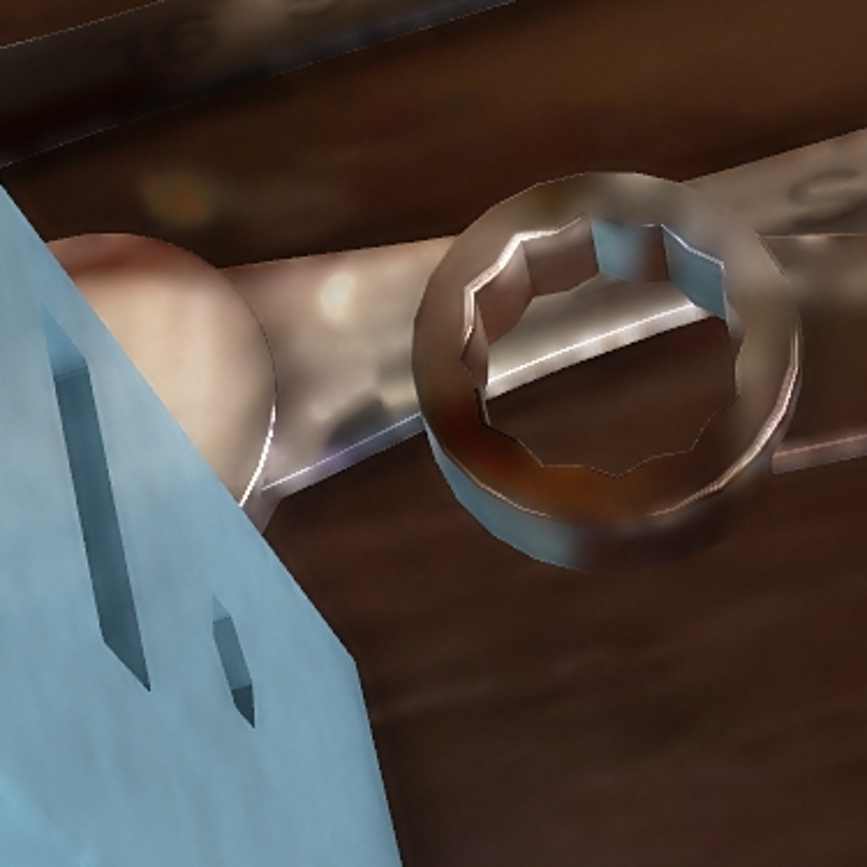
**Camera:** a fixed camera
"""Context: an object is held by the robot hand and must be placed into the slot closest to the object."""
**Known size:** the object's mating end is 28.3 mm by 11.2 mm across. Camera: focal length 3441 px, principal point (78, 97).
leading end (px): (418, 392)
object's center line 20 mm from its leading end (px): (675, 363)
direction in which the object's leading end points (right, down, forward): [-0.98, 0.13, 0.17]
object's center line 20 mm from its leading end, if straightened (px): (665, 317)
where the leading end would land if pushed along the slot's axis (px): (97, 488)

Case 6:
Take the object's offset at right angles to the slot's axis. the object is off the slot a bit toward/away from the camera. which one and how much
away, 1.6 mm

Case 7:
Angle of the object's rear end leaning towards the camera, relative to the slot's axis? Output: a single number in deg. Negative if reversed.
-1.4

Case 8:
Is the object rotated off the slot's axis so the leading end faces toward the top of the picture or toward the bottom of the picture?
up

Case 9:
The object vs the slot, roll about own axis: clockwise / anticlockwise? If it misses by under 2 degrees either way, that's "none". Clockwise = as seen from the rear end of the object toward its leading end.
none
